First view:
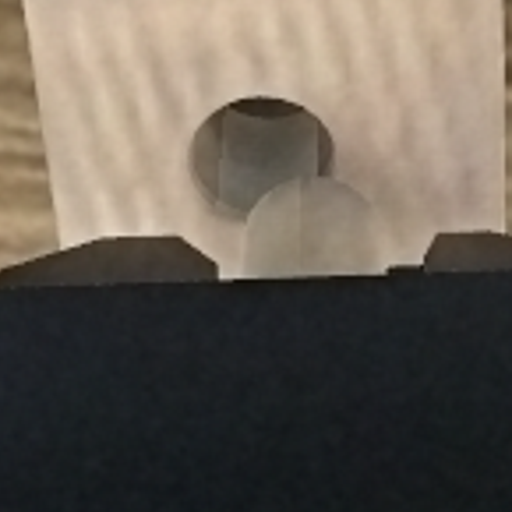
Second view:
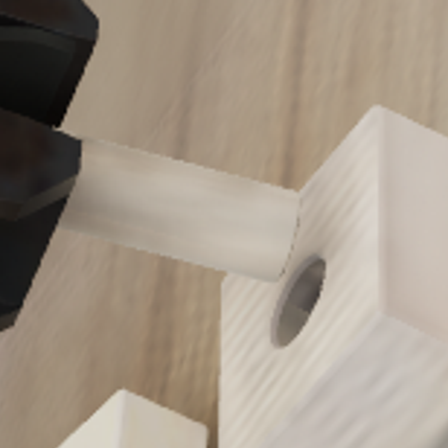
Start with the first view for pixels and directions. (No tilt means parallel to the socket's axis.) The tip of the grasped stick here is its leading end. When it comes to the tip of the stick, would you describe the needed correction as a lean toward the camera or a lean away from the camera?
Toward
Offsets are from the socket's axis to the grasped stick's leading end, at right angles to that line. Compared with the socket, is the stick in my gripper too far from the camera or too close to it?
It's too far from the camera.
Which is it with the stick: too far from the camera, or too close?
Too far from the camera, 3.6 mm.
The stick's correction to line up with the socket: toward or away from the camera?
Toward
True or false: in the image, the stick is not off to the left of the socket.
True
